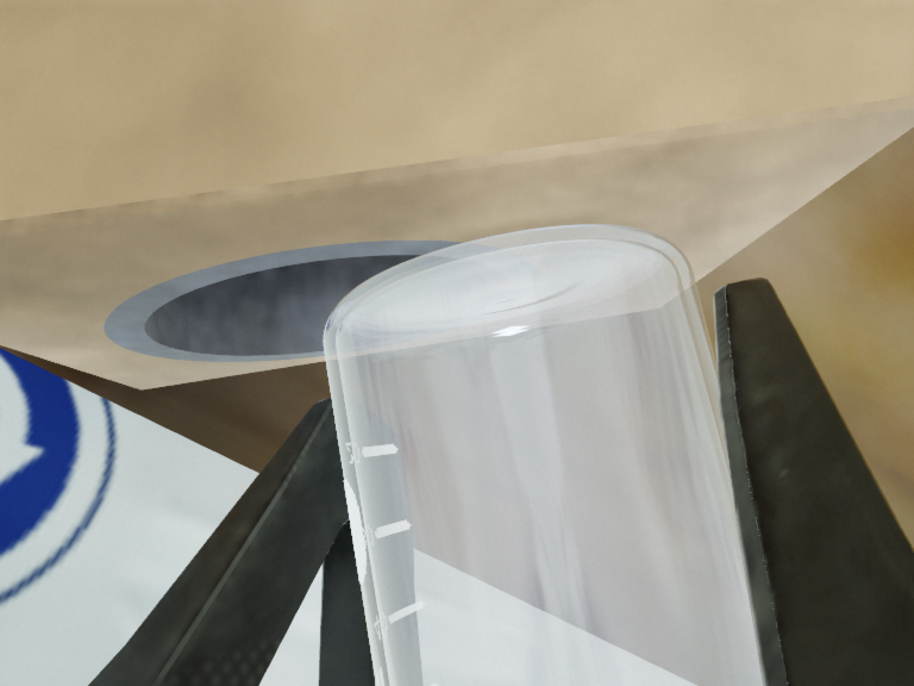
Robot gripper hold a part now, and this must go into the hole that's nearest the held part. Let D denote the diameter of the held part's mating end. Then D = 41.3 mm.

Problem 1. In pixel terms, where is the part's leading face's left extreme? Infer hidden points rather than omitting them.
[331, 310]
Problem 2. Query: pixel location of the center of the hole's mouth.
[334, 315]
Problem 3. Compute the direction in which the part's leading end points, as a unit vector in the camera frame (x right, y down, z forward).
[-0.18, -0.97, 0.18]
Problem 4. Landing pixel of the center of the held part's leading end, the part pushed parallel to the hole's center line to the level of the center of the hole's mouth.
[497, 276]
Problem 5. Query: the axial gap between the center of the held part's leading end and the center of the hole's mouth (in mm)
0.4 mm
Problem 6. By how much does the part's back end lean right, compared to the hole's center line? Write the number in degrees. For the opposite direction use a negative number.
1
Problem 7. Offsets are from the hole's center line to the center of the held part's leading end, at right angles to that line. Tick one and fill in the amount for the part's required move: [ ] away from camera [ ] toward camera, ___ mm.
Away from camera, 5.6 mm
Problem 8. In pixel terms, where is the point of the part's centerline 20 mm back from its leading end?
[533, 454]
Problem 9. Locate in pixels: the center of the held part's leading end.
[498, 280]
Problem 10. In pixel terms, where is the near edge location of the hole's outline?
[299, 263]
